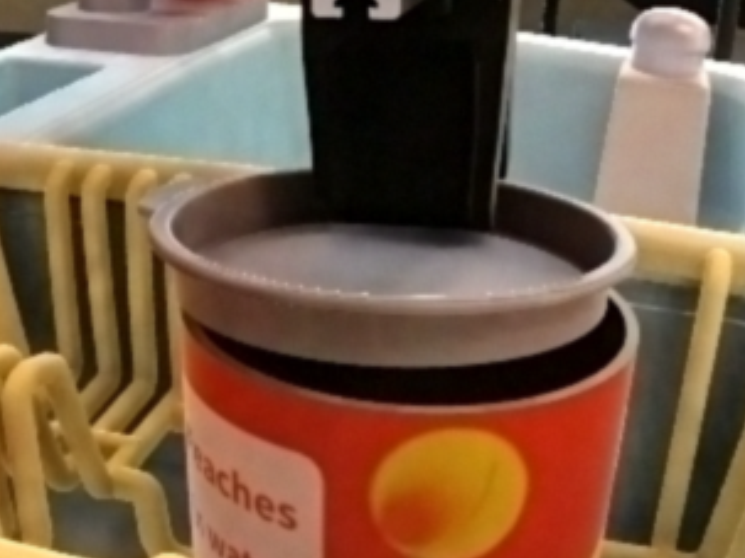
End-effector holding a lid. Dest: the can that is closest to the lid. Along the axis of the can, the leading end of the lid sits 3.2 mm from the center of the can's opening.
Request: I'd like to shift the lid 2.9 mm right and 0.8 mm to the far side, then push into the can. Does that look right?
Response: Not yet. Swing the lid's upper end 4° to the near side, pivoting on its leading end. Then make that move, and push it straight in.
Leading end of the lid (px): [390, 283]
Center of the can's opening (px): [410, 303]
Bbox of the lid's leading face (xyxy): [173, 223, 606, 367]
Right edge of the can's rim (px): [625, 318]
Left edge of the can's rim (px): [195, 289]
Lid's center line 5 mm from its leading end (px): [392, 248]
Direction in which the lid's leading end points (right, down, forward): [-0.12, 0.93, 0.36]
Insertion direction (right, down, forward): [-0.14, 0.90, 0.41]
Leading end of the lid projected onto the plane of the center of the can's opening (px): [389, 304]
